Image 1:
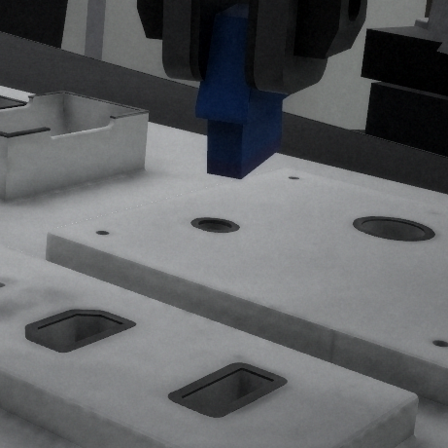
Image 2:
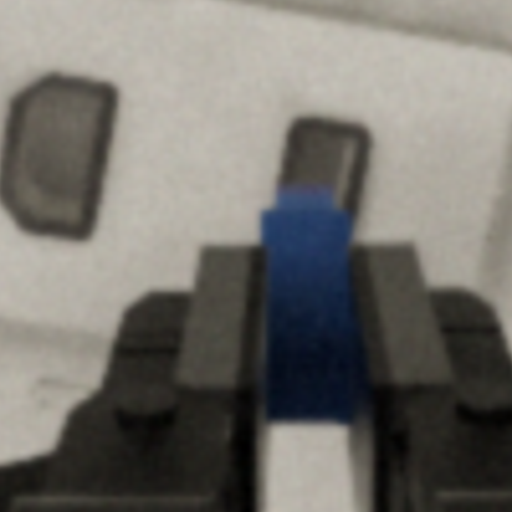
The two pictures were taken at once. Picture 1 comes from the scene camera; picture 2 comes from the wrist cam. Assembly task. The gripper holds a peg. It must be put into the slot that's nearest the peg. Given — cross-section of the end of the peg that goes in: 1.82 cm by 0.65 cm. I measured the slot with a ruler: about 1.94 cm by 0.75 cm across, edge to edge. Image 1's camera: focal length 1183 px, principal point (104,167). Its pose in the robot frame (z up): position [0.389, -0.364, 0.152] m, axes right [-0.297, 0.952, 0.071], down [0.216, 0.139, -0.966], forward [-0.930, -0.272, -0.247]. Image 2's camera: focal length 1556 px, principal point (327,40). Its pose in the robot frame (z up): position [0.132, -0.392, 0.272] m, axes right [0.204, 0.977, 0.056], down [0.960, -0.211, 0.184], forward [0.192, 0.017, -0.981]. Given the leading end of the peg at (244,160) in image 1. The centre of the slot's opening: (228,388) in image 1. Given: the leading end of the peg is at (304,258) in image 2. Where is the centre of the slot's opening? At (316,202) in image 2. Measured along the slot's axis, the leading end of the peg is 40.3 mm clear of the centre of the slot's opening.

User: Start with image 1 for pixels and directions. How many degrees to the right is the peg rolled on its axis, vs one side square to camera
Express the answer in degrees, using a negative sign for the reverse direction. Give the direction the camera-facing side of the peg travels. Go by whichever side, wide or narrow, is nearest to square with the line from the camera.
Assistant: -23

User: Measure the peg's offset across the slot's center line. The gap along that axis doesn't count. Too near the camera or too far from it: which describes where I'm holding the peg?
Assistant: Too far from it.

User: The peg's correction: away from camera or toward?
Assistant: Toward the camera.

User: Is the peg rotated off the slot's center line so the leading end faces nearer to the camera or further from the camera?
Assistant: further

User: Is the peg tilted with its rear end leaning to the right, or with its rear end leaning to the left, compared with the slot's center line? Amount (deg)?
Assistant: left, 4°

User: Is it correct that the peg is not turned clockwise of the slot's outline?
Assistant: Yes

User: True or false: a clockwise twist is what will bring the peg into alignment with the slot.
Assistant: True

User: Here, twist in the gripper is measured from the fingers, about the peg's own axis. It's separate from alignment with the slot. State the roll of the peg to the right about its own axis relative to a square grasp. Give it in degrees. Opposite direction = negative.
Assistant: 0
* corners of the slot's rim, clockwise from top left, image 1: (179,397), (241,367), (275,380), (214,411)
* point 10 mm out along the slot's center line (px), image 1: (234,336)
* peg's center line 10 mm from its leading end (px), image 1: (246,105)
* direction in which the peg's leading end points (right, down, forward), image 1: [0.02, 0.94, 0.34]
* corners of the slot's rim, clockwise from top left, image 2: (304,130), (357,140), (329,271), (277,262)
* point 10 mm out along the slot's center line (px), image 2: (320,223)
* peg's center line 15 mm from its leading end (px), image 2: (306,322)
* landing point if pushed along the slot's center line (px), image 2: (292,165)
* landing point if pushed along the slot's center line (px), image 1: (223,373)

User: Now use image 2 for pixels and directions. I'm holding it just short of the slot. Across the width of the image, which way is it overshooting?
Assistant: To the left.

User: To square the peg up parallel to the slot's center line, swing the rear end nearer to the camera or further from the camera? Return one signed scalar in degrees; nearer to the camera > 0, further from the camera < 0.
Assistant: +7
